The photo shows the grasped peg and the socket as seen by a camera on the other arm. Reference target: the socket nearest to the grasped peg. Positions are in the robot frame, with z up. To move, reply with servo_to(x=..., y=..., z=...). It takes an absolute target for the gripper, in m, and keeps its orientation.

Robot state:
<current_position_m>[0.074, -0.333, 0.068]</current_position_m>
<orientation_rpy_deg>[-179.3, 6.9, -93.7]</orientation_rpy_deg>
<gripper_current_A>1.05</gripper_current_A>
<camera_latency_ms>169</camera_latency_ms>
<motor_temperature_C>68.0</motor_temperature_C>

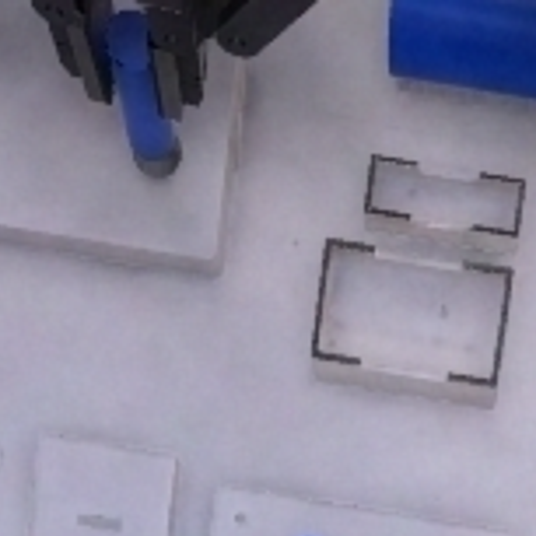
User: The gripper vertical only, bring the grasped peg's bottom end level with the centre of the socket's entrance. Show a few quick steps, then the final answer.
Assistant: Now at [0.074, -0.333, 0.068]
Move by [0.000, 0.000, -0.009]
x: 0.074 + 0.000 = 0.074
y: -0.333 + 0.000 = -0.333
z: 0.068 - 0.009 = 0.059
=> servo_to(x=0.074, y=-0.333, z=0.059)

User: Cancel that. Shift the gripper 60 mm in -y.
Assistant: servo_to(x=0.074, y=-0.393, z=0.068)

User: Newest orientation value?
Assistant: [-179.3, 6.9, -93.7]
